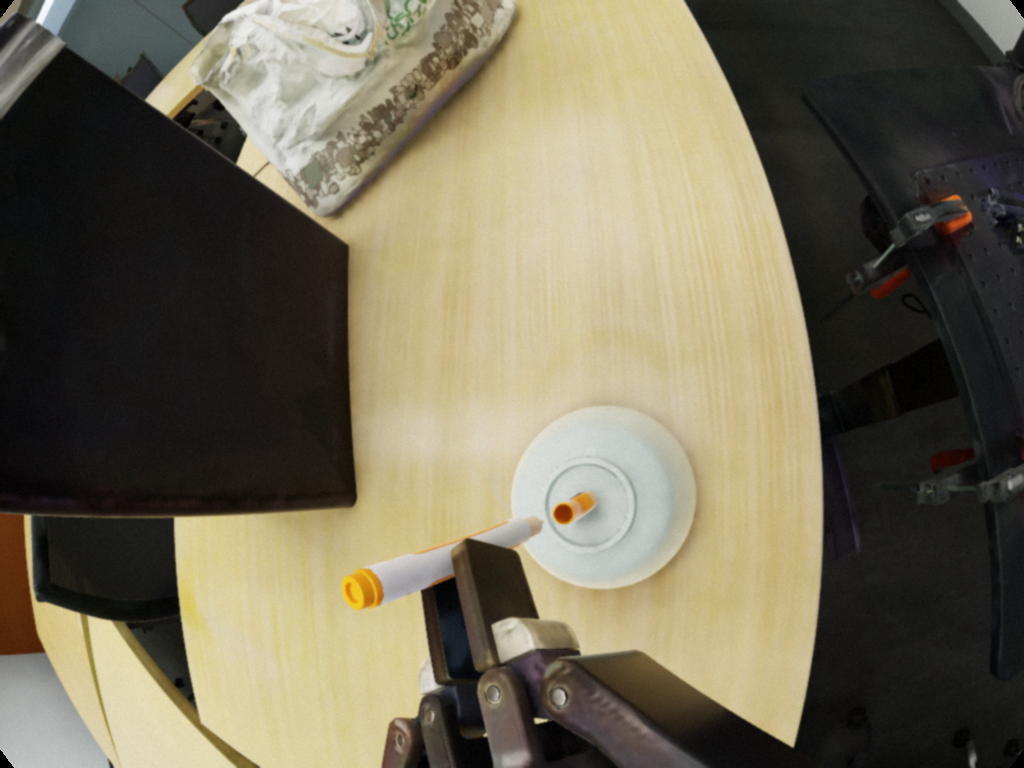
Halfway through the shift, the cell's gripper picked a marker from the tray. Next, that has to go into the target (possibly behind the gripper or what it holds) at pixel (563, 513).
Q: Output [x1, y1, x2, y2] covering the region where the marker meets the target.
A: [490, 460, 590, 560]
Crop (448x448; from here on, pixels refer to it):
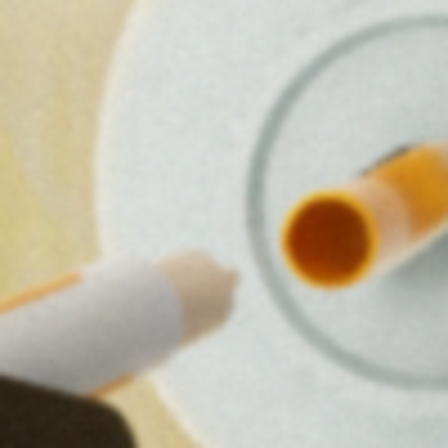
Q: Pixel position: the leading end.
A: (234, 276)
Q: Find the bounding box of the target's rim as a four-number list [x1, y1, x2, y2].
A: [287, 198, 370, 282]
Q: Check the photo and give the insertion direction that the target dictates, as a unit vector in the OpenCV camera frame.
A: [0.35, 0.19, 0.92]
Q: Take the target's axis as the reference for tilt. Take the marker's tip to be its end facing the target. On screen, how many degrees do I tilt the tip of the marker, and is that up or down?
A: 7°, down
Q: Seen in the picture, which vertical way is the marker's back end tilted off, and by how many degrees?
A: Down, 7°
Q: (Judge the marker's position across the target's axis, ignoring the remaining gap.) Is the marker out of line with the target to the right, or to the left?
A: left
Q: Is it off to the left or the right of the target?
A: left
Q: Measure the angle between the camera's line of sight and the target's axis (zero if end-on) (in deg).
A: 15
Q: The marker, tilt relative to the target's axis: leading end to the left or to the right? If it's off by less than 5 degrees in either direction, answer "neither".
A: right
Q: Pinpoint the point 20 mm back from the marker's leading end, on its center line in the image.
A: (117, 327)
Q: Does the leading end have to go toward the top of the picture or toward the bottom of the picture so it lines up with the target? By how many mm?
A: 0.7 mm up
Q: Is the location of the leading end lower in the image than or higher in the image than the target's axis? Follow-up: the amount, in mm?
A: 0.7 mm lower
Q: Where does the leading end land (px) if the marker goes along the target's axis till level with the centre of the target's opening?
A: (309, 246)
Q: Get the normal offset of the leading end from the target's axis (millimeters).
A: 2.2
